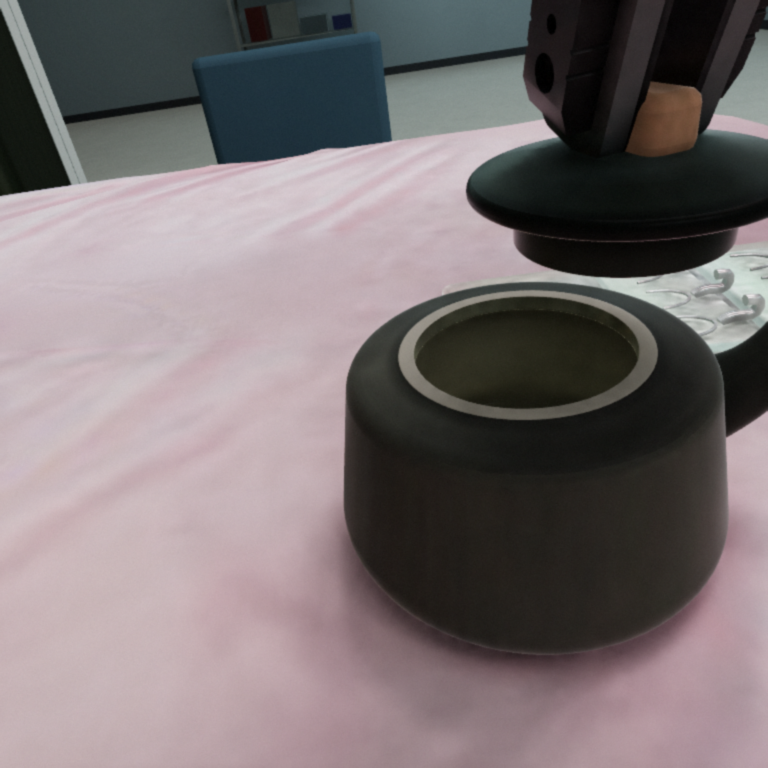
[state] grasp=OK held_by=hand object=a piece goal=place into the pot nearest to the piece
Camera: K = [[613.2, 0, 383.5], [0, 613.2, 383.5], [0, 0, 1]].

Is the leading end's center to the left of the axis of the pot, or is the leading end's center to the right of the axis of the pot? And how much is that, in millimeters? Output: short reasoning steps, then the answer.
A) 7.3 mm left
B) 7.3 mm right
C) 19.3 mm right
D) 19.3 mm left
Leading end at [618, 234], pot at [522, 344]
Gap along the axis ≈ 25.4 mm
Pushed straight in, it lands at [609, 342]
Its miss has a component of 87.8 px right
Scale that way ≈ 4.55 px/mm
Offset = 87.8 / 4.55 = 19.3 mm
=> C
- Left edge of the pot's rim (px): [415, 342]
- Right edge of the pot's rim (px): [640, 346]
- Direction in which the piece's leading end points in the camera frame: [0.13, 0.82, 0.55]
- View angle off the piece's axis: 68°
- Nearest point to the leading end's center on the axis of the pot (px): [521, 239]
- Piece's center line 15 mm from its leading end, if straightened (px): [625, 157]
